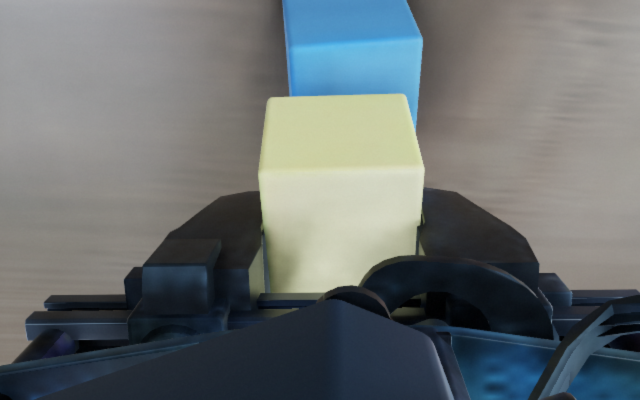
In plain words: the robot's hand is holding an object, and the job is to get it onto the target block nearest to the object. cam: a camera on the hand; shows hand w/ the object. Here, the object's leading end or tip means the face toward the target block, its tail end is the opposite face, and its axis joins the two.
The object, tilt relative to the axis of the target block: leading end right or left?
Right
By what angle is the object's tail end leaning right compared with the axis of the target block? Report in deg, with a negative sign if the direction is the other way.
-3.8
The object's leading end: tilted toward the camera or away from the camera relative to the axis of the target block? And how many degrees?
Away, 7.4 degrees
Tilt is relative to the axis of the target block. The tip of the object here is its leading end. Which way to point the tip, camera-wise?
Toward the camera.
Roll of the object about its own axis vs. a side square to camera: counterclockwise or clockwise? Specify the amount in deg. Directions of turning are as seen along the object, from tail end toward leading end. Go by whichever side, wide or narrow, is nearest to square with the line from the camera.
Clockwise, 1.7 degrees
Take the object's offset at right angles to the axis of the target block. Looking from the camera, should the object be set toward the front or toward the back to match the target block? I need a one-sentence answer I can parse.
It should be set toward the front.
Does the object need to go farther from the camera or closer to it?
Closer to the camera, by 4.7 mm.
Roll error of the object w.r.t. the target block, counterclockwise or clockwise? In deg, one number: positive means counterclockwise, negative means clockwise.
-0.6
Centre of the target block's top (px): (356, 153)
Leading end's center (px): (338, 211)
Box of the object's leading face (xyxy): [266, 91, 406, 306]
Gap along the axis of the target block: 14.0 mm
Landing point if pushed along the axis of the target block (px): (331, 173)
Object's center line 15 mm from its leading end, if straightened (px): (346, 258)
